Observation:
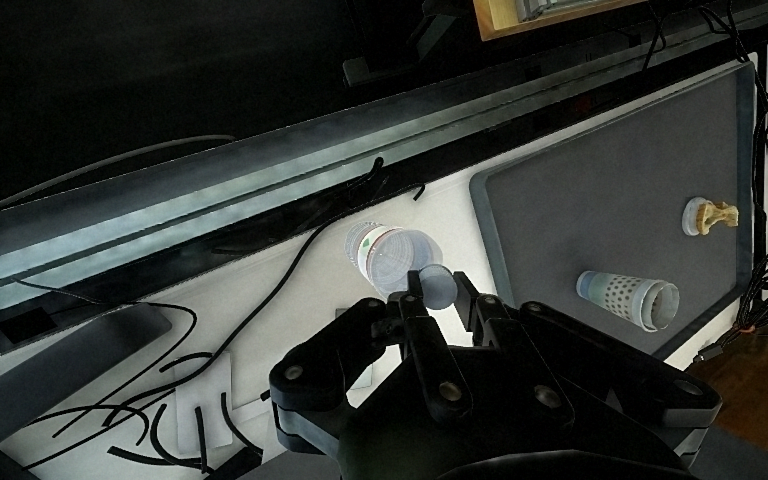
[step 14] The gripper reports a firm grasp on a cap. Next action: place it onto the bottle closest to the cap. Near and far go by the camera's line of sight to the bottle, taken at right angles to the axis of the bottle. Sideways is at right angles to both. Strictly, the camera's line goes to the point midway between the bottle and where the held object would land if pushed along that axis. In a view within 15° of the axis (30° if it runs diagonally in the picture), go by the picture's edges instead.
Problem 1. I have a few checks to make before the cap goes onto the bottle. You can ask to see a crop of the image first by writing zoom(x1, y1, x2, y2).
zoom(390, 230, 490, 330)
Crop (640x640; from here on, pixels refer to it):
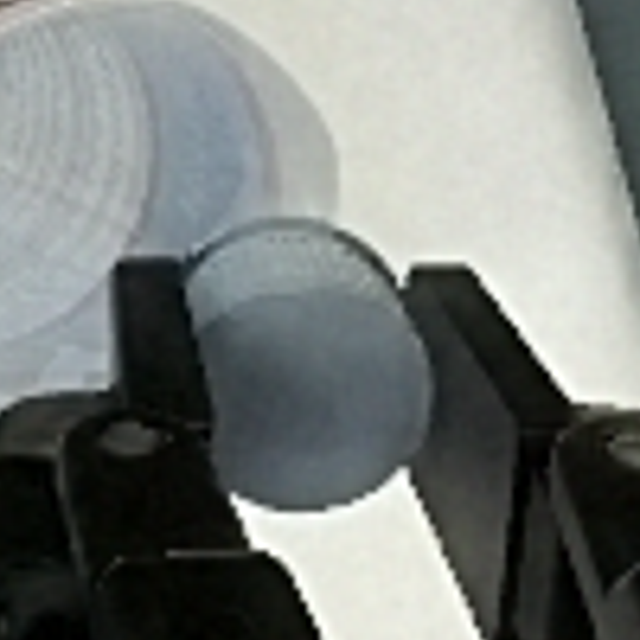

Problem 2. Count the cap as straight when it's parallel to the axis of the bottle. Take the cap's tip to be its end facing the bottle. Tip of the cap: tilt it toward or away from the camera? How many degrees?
Toward, 14.5°

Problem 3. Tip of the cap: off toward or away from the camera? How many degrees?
Away, 14.5°

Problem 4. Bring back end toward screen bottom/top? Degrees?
Toward screen top, 16.7°

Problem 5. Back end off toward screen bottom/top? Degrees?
Toward screen bottom, 16.7°
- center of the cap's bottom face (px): x=279, y=332
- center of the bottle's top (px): x=240, y=312
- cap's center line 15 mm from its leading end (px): x=302, y=396
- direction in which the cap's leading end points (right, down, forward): [0.04, -0.25, 0.97]
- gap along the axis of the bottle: 0.0084 m
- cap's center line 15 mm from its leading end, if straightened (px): x=356, y=376
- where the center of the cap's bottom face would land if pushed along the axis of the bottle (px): x=242, y=311
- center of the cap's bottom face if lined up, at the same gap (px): x=277, y=333
